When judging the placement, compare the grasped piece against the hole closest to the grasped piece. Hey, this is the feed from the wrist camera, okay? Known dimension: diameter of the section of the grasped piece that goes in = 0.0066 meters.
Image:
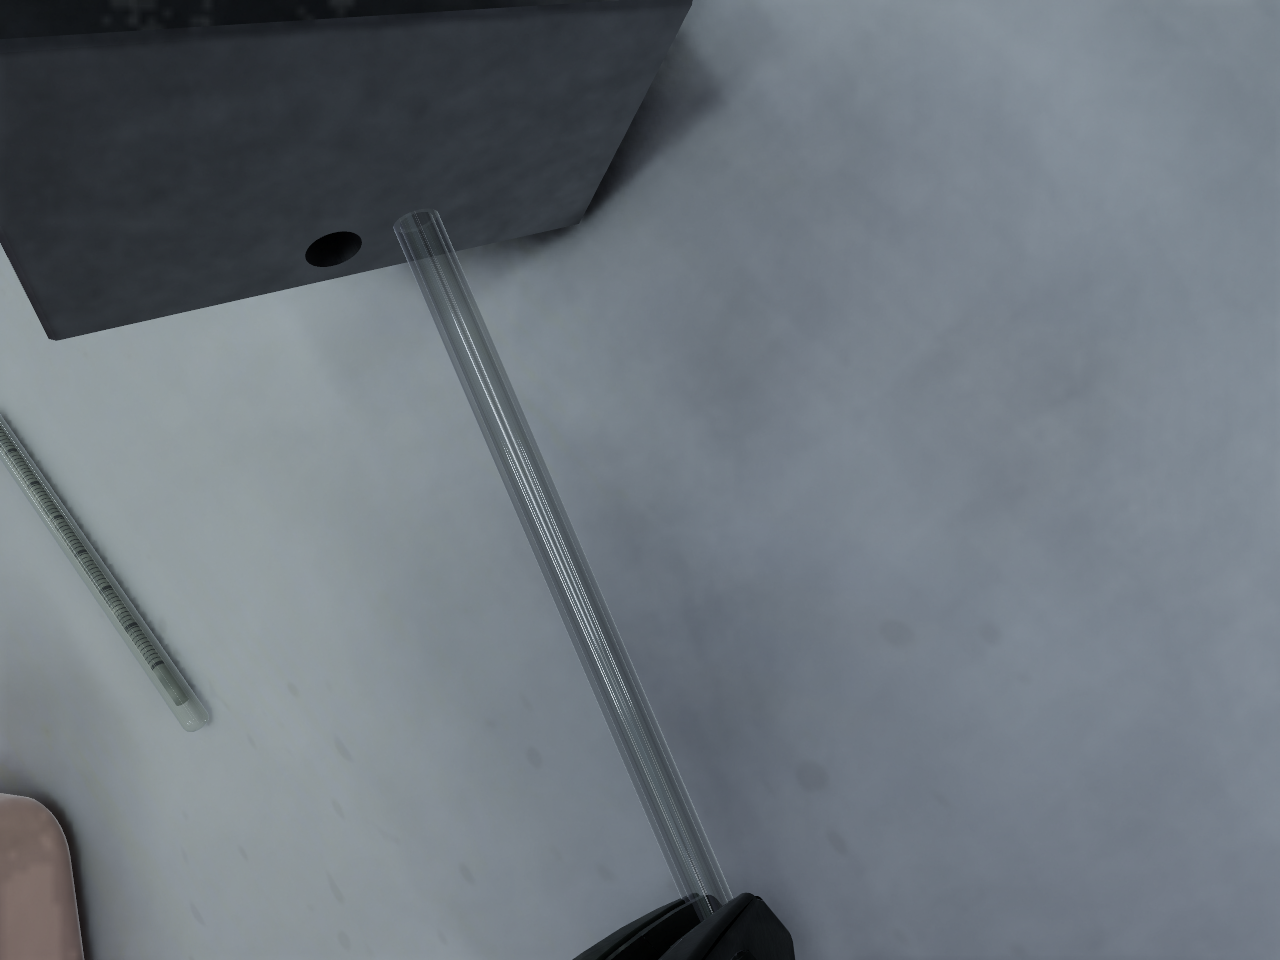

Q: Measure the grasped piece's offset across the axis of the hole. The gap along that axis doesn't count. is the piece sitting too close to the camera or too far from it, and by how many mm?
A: too close to the camera, 3.2 mm
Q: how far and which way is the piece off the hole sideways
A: 12.1 mm right
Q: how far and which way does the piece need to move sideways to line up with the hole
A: 12.1 mm left
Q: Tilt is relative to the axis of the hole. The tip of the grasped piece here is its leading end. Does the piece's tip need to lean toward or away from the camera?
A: It needs to lean away from the camera.
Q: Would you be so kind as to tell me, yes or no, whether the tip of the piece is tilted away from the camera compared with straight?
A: No
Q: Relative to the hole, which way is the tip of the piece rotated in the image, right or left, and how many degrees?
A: Right, 3 degrees
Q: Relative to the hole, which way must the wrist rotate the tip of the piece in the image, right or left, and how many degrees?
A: Left, 3 degrees
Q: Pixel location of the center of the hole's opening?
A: (333, 249)
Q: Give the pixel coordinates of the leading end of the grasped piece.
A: (415, 220)
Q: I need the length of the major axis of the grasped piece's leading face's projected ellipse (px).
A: 47
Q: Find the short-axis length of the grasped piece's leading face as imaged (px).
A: 19
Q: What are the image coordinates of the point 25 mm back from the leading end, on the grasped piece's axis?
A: (485, 383)
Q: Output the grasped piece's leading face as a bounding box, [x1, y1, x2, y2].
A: [393, 208, 438, 232]
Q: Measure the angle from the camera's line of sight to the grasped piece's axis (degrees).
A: 67
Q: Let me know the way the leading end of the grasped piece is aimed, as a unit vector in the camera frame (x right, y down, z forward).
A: [-0.40, -0.92, 0.02]
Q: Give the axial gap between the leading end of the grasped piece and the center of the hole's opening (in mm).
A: 2.7
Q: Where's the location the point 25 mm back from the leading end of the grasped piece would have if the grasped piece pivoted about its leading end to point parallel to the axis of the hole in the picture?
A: (493, 372)
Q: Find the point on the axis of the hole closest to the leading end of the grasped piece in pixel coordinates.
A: (341, 265)
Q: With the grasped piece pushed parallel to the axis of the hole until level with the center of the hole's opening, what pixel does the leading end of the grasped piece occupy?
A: (407, 204)
